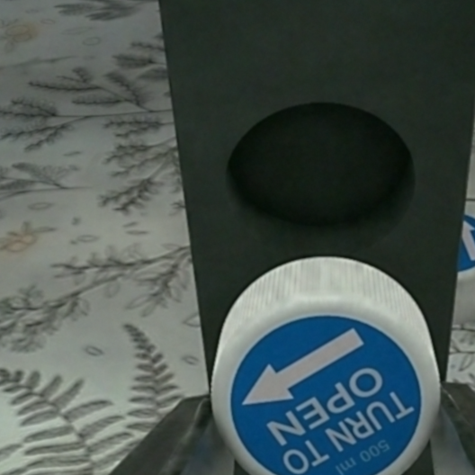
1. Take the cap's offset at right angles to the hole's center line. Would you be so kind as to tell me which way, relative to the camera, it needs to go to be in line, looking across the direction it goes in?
Toward the camera

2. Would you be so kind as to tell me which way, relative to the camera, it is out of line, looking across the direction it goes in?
Away from the camera

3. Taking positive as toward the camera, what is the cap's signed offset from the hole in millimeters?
-2.8 mm

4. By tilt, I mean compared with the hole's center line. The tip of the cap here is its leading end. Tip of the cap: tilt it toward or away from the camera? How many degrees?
Toward, 22°

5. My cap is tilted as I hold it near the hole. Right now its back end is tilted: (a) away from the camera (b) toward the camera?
b

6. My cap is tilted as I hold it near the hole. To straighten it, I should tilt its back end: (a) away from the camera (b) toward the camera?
a
